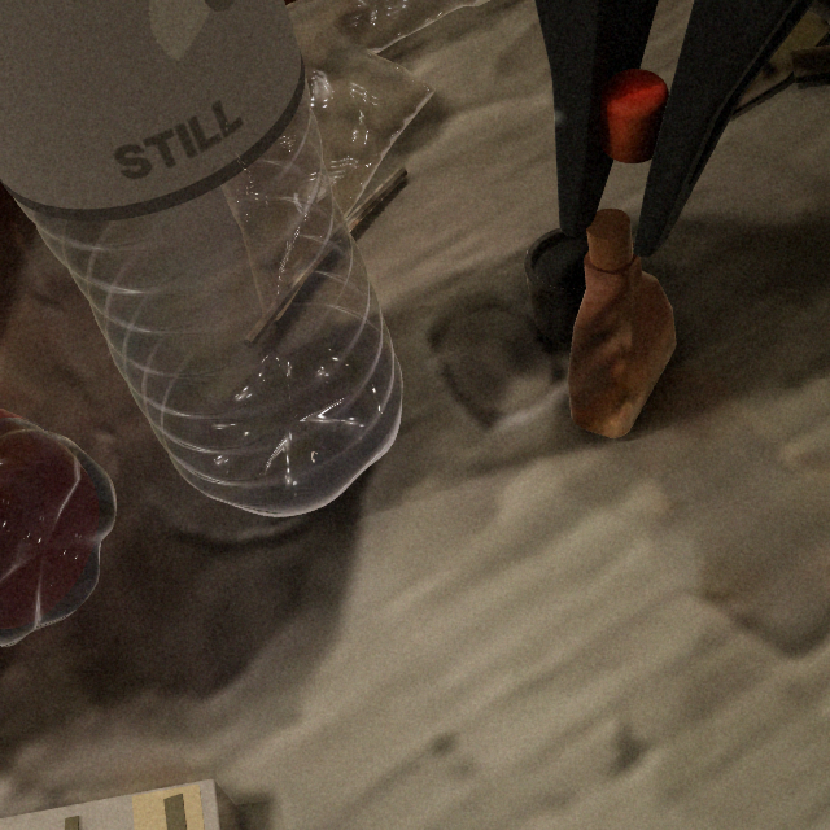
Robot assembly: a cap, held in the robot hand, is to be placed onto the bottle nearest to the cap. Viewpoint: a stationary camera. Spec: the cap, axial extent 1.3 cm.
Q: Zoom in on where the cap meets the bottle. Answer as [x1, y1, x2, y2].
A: [470, 20, 770, 320]
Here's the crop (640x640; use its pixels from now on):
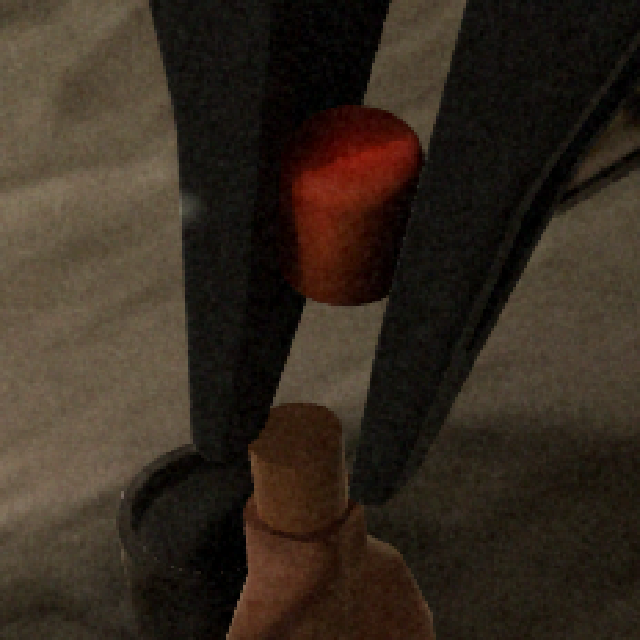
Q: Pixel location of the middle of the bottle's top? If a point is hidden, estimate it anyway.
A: x=295, y=434
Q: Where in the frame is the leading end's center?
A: x=347, y=259
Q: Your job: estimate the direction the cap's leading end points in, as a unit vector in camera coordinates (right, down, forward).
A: [0.11, 0.50, 0.86]
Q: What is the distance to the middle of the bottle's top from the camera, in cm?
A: 26.7 cm
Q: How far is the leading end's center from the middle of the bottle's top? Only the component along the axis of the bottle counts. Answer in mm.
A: 28.3 mm
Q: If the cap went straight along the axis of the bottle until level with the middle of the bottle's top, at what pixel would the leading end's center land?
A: x=364, y=486
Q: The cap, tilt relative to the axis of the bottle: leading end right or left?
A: Left
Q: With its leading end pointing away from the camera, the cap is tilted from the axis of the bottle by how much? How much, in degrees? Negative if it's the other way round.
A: 8
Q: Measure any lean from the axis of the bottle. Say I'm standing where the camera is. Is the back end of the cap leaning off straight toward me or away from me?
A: Toward
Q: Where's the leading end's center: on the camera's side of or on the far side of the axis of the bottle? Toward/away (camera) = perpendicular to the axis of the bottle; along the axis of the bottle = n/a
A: Camera's side
